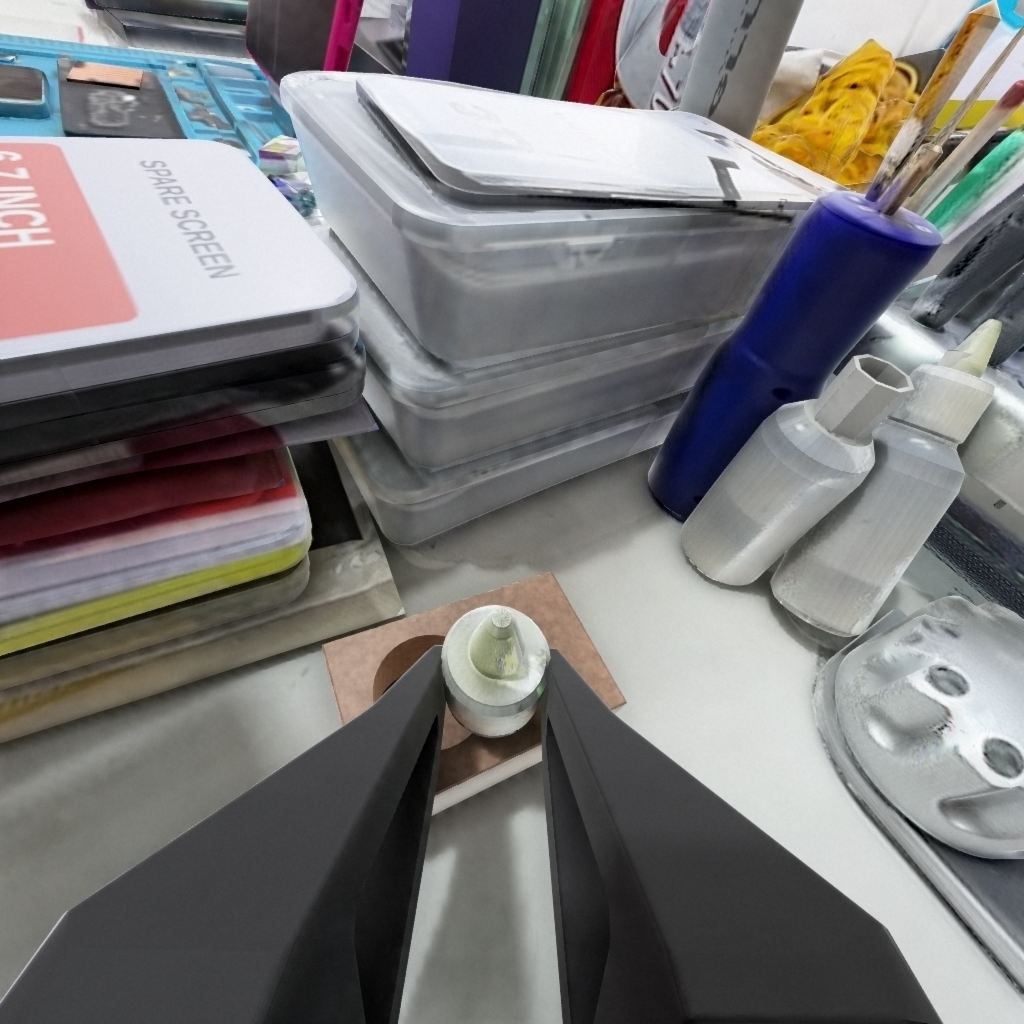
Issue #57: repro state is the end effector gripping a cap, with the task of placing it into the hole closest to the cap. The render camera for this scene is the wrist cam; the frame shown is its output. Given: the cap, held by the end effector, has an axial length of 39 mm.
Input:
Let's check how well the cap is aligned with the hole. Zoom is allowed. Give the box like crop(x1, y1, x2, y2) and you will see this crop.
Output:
crop(330, 500, 680, 850)
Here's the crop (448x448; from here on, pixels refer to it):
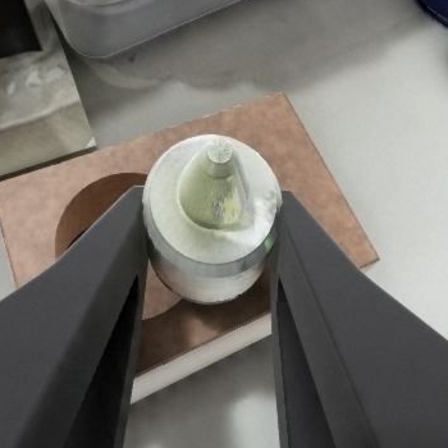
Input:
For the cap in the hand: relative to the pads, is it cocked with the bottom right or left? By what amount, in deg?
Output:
1° left
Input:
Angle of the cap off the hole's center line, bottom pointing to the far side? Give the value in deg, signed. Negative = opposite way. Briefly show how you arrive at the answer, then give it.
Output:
If it were straight, the cap would be seen about 22° from end-on
It's seen about 17° from end-on
Its rear end leans 22 - 17 = 5° to the near side, so its bottom points to the far side
=> 5
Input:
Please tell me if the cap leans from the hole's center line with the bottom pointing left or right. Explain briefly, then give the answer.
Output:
Bottom at x=207, y=238
30 mm back along its center line: x=212, y=173
If it were straight, that would be at x=241, y=165
The difference has a component of 25.7 px left
At about 6.86 px/mm, that's 25.7 / 6.86 = 3.7 mm
Its rear end leans asin(3.7 / 30) = 7° that way, so its bottom points right
=> right
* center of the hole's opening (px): x=130, y=241
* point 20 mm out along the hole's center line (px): x=139, y=199
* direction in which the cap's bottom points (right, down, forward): [-0.06, 0.59, 0.80]
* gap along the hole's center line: 7.3 mm
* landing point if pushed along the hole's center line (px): x=200, y=252
